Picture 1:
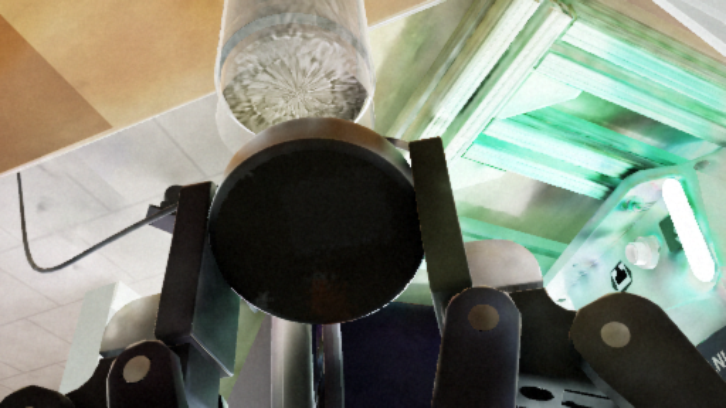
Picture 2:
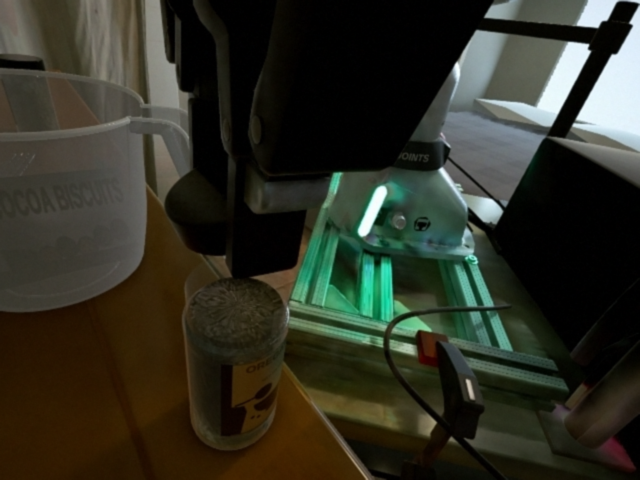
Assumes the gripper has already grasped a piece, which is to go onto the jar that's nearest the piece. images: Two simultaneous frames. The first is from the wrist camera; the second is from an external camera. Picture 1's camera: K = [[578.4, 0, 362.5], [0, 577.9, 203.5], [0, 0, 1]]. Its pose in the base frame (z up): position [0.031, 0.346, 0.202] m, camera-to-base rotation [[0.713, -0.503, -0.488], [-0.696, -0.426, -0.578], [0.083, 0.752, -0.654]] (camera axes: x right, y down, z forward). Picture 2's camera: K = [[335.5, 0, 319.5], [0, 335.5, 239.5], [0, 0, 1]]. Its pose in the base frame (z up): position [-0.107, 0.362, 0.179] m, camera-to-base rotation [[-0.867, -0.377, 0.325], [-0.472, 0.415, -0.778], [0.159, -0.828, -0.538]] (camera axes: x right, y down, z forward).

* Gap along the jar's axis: 42 mm
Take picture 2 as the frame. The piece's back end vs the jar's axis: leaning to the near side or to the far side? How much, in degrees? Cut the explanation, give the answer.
Near side, 6 degrees
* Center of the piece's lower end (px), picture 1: (320, 211)
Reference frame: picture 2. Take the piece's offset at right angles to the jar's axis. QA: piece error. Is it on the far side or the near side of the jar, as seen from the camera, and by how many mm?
Far side, 5 mm
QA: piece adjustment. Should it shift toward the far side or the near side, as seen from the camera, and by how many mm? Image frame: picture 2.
Near side, 5 mm
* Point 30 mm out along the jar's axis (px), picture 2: (240, 246)
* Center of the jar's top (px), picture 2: (238, 305)
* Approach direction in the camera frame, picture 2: [-0.16, 0.83, 0.54]
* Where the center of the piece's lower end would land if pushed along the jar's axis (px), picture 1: (315, 94)
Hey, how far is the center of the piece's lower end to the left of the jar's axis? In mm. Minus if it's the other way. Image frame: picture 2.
0
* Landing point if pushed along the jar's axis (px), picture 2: (238, 297)
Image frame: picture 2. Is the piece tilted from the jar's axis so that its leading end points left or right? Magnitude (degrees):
Right, 19 degrees
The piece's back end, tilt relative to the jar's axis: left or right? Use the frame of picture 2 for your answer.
Left
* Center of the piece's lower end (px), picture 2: (241, 212)
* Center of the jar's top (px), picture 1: (296, 93)
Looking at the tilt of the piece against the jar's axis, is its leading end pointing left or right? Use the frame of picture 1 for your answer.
Right
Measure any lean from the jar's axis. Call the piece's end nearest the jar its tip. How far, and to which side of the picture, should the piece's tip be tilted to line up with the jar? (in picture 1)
4° to the left
